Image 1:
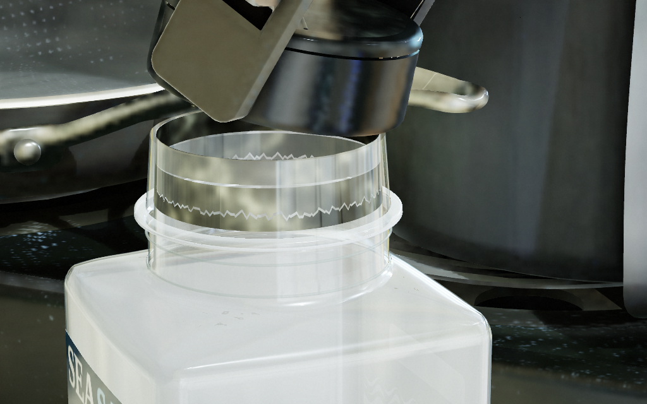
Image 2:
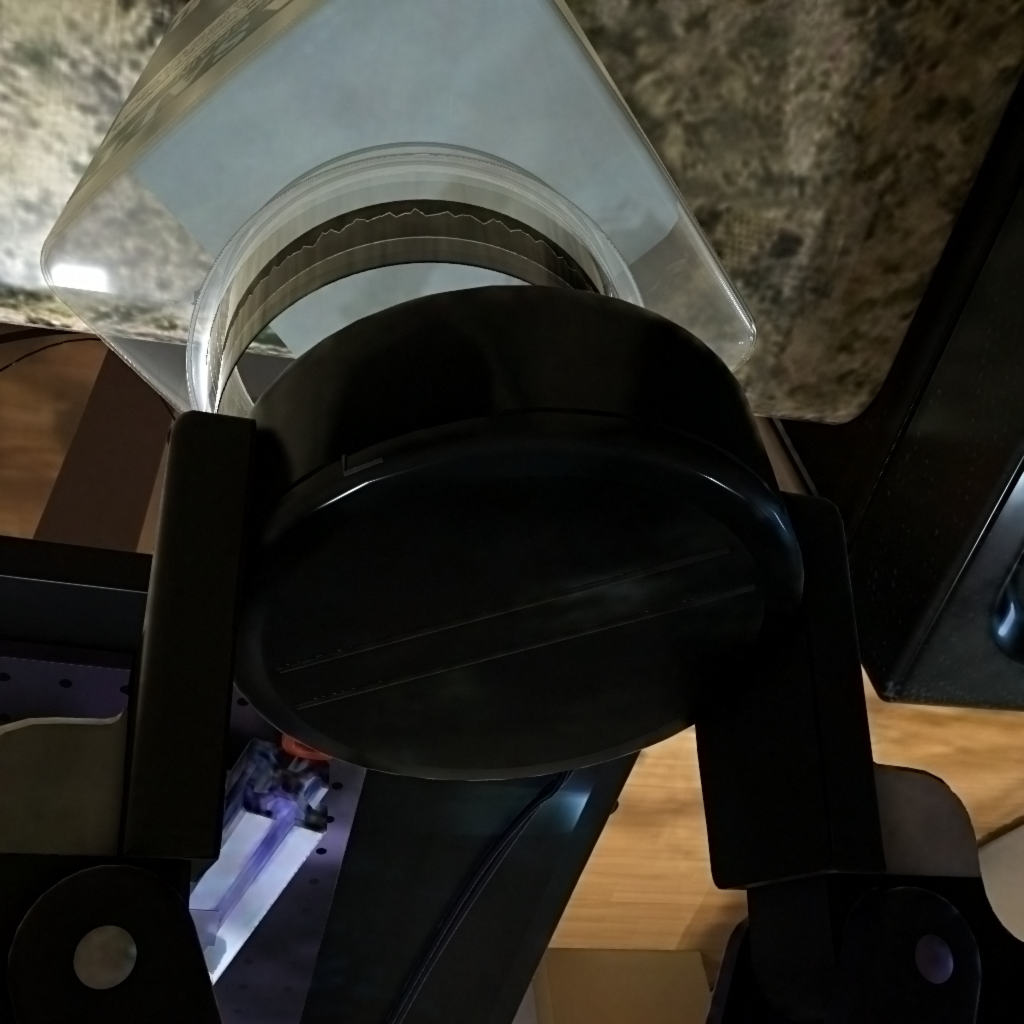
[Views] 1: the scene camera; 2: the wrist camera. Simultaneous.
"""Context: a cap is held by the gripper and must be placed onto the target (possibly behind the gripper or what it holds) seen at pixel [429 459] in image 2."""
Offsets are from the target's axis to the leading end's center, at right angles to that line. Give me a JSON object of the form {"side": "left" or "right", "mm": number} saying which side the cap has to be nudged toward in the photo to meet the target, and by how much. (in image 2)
{"side": "left", "mm": 6.7}
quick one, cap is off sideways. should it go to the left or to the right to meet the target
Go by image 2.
to the left
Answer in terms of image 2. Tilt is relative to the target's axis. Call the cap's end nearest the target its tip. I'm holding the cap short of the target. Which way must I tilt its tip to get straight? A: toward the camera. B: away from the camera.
B
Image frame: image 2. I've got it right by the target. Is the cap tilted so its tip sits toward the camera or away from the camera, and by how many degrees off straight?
Tip toward the camera, 12.3°
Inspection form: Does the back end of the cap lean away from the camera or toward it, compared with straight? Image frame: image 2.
The back end leans 12.3° away from the camera.
